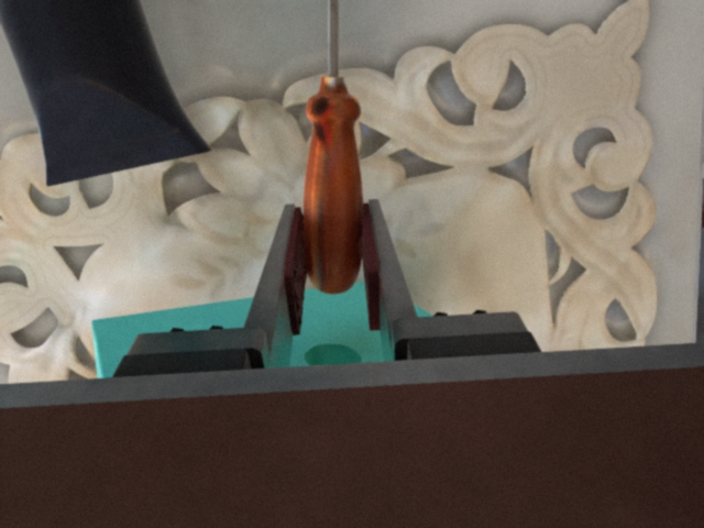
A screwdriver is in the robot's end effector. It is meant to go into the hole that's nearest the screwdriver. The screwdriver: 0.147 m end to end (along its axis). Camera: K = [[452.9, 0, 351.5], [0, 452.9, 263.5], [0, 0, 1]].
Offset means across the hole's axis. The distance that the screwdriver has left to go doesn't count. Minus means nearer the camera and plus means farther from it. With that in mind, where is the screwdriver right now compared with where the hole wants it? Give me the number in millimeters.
-2.5 mm

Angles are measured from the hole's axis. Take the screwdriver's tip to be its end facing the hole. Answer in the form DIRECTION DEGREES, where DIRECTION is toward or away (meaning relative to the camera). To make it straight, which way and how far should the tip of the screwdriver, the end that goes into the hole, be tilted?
toward 5

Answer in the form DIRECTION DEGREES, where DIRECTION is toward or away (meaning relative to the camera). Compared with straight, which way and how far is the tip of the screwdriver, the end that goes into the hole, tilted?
away 5

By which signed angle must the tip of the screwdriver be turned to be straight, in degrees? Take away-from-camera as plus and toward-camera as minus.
-5°

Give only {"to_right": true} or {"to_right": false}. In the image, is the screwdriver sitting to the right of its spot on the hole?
{"to_right": false}

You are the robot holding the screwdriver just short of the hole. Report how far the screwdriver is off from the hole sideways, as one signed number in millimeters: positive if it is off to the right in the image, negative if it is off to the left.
-2.1 mm

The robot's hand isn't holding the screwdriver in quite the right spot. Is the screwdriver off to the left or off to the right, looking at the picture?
It's off to the left.

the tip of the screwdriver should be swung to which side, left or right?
left

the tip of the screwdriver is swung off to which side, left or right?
right

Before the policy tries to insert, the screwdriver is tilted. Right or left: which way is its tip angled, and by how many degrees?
Right, 4 degrees
